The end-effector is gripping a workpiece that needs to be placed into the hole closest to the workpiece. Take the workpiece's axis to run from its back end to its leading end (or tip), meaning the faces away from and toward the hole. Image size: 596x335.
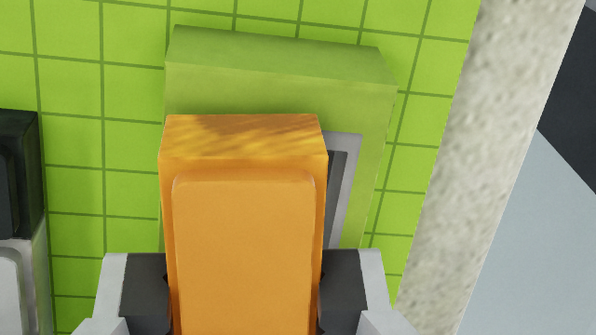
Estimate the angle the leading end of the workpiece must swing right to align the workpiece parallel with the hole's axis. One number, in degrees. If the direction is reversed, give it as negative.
0.5
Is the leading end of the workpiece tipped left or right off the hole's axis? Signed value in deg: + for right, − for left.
-0.5
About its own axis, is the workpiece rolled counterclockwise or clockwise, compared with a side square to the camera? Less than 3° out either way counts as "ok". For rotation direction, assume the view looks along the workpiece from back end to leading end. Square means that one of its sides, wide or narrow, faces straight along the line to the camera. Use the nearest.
ok
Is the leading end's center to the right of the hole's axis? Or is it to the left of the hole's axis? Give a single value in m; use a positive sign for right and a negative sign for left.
-0.0031
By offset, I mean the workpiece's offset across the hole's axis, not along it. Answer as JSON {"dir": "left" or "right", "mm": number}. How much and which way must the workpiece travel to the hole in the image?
{"dir": "right", "mm": 3.1}
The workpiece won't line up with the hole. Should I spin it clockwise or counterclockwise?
Spin it 6.2° clockwise.
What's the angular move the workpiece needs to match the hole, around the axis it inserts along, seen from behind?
6.2 degrees clockwise
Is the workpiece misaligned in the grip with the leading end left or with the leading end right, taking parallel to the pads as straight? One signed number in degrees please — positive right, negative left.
-0.8
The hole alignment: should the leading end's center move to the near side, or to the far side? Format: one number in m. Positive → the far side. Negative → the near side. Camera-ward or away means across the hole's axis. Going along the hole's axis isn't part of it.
0.0143
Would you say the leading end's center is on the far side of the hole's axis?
no
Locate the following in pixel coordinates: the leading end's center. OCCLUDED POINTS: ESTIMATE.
[243, 236]
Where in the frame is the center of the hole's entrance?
[256, 259]
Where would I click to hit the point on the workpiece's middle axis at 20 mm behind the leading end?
[245, 292]
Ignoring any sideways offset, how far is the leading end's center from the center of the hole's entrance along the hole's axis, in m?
0.0090 m
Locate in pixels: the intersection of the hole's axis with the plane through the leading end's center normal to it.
[257, 282]
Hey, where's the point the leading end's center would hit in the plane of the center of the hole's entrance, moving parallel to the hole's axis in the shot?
[243, 214]
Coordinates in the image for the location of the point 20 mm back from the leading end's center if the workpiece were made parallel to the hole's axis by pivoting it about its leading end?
[244, 293]
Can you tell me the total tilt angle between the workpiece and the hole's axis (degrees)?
1.0°
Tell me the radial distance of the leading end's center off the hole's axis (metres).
0.0146 m
